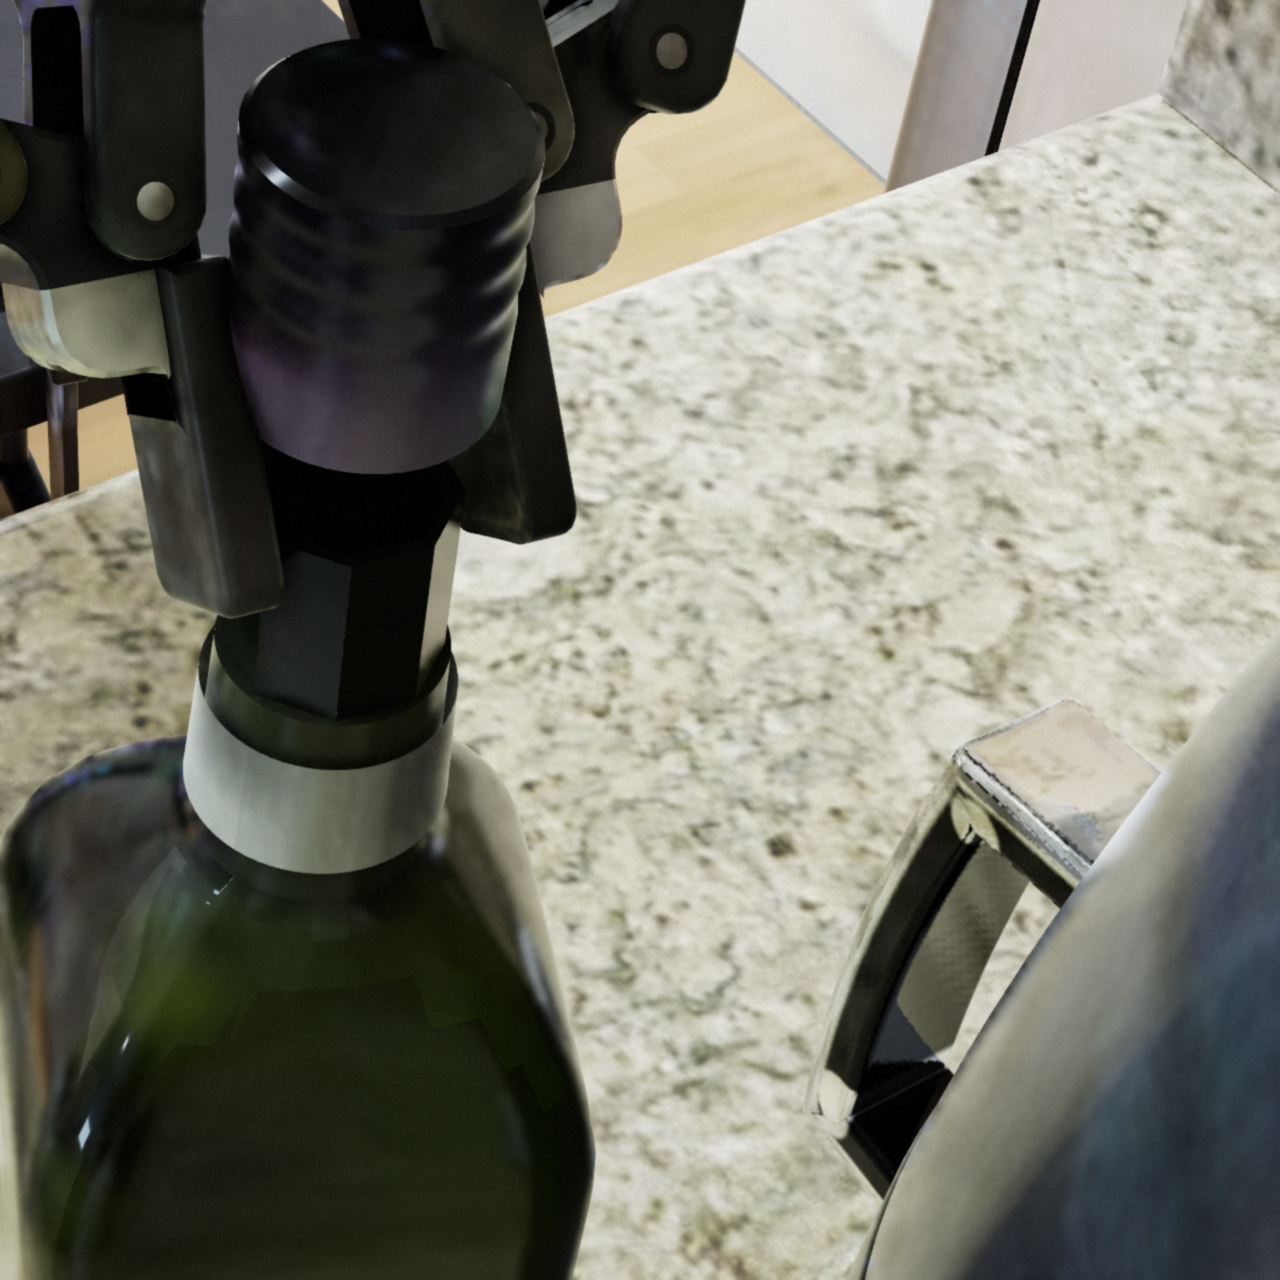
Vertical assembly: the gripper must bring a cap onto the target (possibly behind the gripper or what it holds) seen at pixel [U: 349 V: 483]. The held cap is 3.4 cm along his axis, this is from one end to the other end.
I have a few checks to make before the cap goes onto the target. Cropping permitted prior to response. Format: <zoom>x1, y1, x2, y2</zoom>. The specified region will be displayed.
<zoom>60, 40, 740, 720</zoom>
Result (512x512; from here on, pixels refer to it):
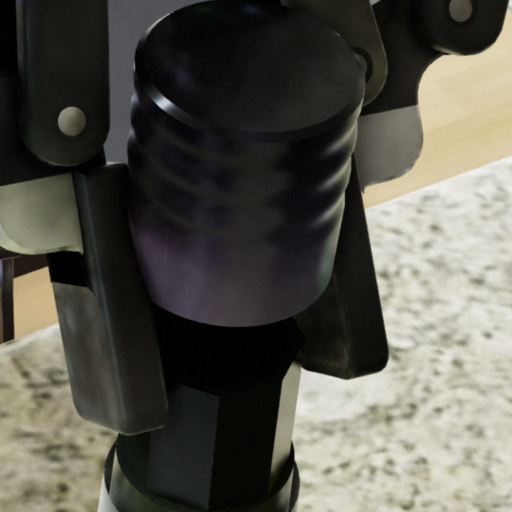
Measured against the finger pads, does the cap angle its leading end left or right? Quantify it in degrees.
0 degrees
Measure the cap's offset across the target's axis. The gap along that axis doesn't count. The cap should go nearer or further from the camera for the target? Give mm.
Nearer, 3 mm.
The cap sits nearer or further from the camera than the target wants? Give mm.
Further, 3 mm.
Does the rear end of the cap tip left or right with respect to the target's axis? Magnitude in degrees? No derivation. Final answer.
Right, 1 degree
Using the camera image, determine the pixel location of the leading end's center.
[225, 252]
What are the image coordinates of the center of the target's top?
[218, 334]
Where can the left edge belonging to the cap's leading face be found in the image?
[117, 239]
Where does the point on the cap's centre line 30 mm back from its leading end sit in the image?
[247, 86]
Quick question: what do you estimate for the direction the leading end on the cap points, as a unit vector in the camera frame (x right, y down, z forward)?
[-0.16, 0.68, 0.71]
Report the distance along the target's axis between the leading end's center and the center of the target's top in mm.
13 mm
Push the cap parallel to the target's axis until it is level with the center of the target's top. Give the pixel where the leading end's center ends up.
[219, 320]
